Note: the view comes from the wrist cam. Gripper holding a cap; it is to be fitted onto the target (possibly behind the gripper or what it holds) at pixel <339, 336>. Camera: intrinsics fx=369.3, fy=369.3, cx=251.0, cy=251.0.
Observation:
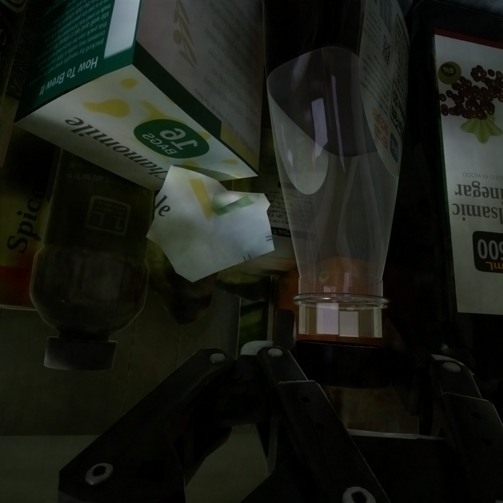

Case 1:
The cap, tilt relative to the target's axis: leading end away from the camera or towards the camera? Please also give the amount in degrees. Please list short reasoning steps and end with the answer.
If it were straight, the cap would be seen about 90° from end-on
It's seen about 93° from end-on
Its rear end leans 93 - 90 = 3° away from the camera, so its leading end points towards the camera
Answer: 3° towards
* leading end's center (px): (339, 342)
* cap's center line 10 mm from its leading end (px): (339, 367)
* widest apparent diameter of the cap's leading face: 95 px
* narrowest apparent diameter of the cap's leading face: 5 px
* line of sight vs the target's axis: 89°
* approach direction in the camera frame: [0.06, -0.97, 0.23]
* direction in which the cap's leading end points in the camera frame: [0.06, -0.98, 0.18]
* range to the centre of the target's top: 16.1 cm
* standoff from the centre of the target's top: 2.6 mm
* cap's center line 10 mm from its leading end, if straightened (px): (339, 367)
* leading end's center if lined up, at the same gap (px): (339, 342)
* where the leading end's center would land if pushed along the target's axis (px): (339, 336)
